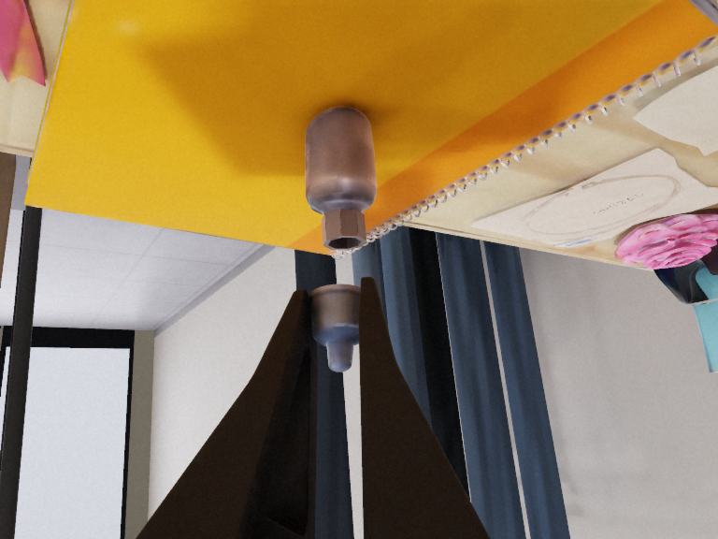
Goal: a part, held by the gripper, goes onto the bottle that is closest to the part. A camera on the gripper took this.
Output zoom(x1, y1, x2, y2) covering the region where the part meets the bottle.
zoom(230, 210, 420, 400)
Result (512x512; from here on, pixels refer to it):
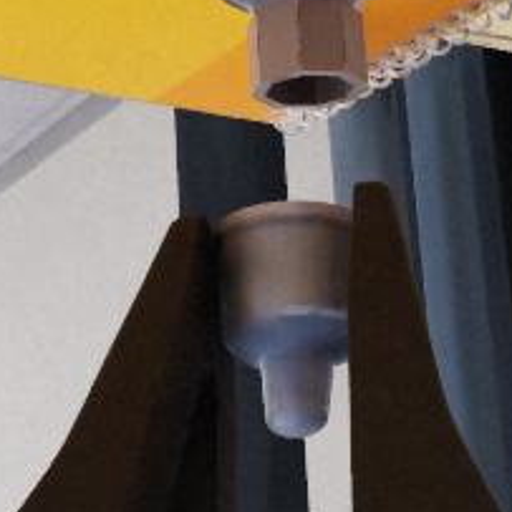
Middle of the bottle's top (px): (309, 91)
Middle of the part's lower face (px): (292, 233)
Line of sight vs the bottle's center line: 70 deg
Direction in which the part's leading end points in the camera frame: [-0.04, -0.87, 0.49]
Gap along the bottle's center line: 15.0 mm
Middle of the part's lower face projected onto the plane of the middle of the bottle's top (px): (283, 103)

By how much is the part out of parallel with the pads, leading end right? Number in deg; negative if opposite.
-1

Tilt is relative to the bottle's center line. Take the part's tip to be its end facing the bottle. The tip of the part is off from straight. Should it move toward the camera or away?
toward

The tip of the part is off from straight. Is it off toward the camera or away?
away

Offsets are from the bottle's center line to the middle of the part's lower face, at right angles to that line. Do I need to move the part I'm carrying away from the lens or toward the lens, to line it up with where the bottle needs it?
I need to move it toward the lens.

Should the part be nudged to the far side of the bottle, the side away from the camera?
No
